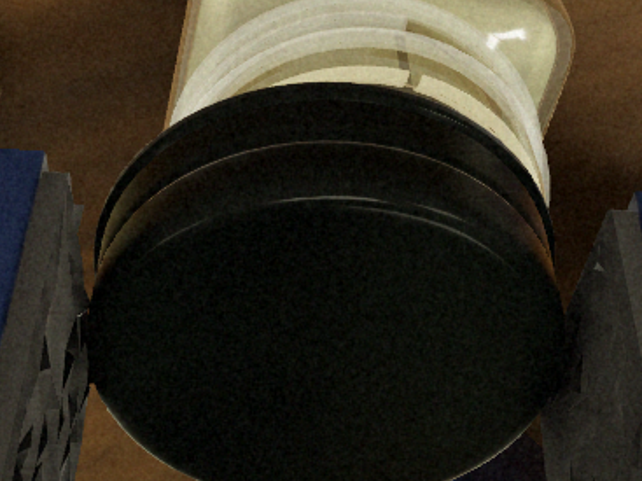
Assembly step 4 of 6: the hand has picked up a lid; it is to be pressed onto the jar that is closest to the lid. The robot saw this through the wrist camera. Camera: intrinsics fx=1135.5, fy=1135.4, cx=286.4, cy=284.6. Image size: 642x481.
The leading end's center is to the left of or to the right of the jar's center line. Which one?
left

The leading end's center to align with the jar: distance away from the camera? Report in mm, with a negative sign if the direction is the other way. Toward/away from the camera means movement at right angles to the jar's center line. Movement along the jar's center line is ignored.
-0.3

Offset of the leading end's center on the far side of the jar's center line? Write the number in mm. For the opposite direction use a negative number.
0.3

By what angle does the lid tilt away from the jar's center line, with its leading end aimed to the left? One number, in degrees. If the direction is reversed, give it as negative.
0

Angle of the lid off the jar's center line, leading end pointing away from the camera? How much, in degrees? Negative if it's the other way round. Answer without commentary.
-10

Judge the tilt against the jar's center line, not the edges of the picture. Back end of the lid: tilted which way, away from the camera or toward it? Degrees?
Away from the camera, 10°
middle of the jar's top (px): [356, 239]
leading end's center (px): [323, 268]
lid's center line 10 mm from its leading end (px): [324, 349]
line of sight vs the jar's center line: 32°
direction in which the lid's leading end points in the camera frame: [0.01, -0.70, 0.71]
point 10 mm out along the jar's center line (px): [359, 300]
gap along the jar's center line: 4.3 mm
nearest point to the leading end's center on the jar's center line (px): [357, 264]
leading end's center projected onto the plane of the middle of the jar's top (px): [322, 243]
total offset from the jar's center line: 3.2 mm
